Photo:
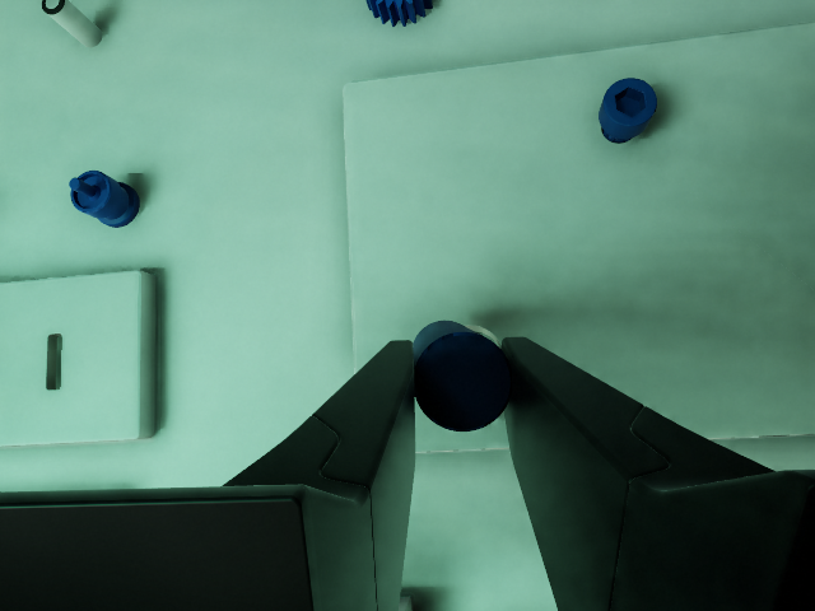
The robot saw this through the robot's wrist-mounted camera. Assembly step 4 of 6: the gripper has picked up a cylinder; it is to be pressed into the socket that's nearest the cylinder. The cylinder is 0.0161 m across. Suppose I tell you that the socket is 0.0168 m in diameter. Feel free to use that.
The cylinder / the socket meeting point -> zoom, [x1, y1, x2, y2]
[380, 260, 550, 430]
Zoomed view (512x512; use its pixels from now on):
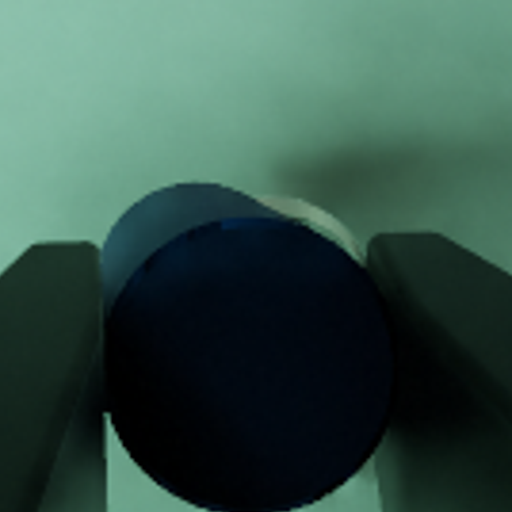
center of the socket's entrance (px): (272, 294)
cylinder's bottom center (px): (196, 282)
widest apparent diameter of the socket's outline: 195 px
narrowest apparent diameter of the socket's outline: 191 px
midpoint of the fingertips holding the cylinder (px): (206, 321)
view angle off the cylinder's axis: 6°
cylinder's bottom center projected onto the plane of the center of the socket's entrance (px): (210, 294)
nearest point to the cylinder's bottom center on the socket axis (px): (264, 282)
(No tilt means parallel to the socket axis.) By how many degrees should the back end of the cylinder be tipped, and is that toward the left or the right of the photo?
8°, toward the left.
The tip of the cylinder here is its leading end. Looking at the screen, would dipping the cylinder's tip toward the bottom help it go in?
Yes
